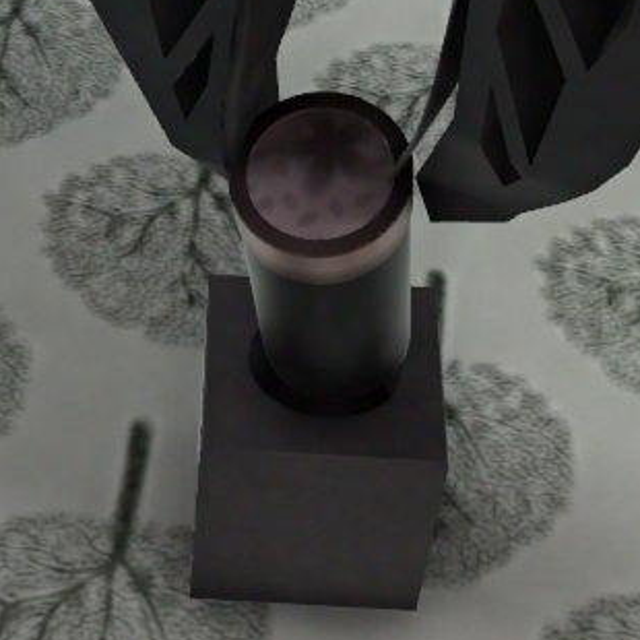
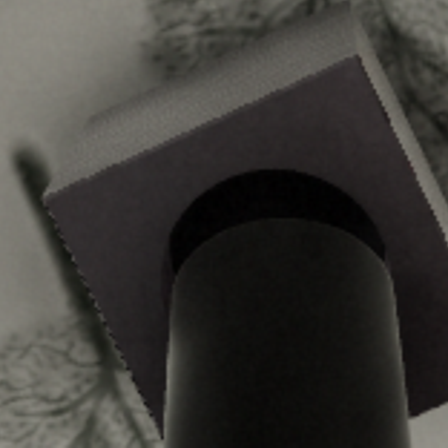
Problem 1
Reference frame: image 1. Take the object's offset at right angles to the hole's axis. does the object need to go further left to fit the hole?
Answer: yes
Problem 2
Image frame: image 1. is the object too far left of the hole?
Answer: no
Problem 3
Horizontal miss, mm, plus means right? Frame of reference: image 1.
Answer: 0.8 mm
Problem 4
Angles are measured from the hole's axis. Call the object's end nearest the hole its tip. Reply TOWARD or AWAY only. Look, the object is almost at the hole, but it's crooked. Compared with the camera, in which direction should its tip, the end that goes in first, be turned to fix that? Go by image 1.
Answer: TOWARD
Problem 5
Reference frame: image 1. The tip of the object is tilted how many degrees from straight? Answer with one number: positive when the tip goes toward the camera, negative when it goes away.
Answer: -23°
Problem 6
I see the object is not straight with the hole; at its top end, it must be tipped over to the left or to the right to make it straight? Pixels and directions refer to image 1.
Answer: It must be tipped to the right.
